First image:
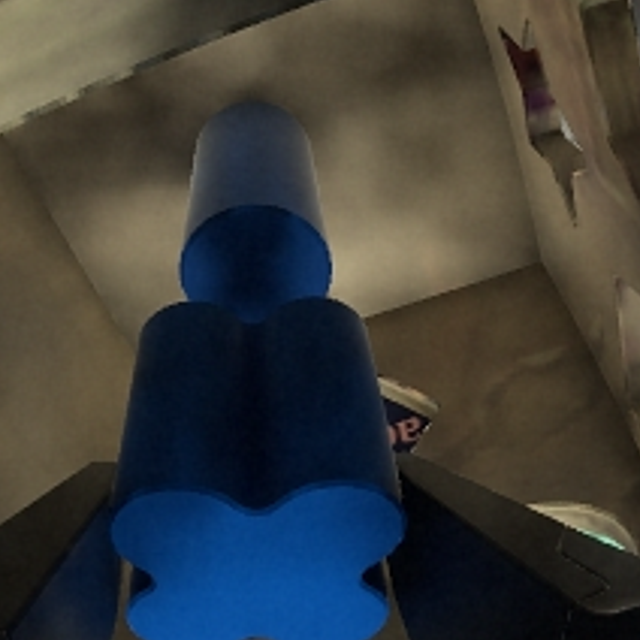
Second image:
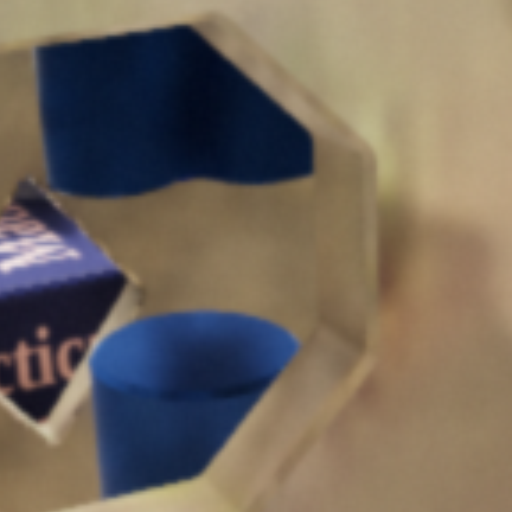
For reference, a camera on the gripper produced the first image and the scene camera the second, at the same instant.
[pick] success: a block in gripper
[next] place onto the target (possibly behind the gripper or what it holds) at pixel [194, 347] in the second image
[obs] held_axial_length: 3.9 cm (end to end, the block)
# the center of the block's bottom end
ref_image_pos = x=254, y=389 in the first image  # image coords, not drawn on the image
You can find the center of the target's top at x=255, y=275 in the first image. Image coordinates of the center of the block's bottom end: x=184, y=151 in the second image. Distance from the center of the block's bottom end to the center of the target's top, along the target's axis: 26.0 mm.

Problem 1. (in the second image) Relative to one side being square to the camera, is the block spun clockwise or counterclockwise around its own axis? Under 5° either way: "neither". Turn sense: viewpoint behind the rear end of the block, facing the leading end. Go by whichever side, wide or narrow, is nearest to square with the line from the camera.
neither
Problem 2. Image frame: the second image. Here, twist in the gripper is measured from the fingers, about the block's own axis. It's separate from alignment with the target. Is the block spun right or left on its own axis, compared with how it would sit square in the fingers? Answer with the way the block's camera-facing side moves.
right
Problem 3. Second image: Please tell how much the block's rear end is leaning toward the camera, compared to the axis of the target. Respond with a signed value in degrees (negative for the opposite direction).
1.1
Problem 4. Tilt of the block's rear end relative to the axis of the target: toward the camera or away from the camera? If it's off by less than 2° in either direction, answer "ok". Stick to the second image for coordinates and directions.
ok
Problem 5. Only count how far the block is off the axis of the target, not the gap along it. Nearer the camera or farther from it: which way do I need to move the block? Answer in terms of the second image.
Nearer the camera.
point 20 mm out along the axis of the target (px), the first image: x=256, y=339
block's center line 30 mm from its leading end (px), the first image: x=257, y=528
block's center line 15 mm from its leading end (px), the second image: x=176, y=40
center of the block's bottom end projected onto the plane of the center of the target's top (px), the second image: x=194, y=331
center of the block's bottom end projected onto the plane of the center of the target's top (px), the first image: x=254, y=301
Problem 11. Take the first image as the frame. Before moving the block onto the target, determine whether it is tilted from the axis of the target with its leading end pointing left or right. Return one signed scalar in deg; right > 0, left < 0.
-0.8
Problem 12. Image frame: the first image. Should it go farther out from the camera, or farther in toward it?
Farther in toward the camera, 5.9 mm.
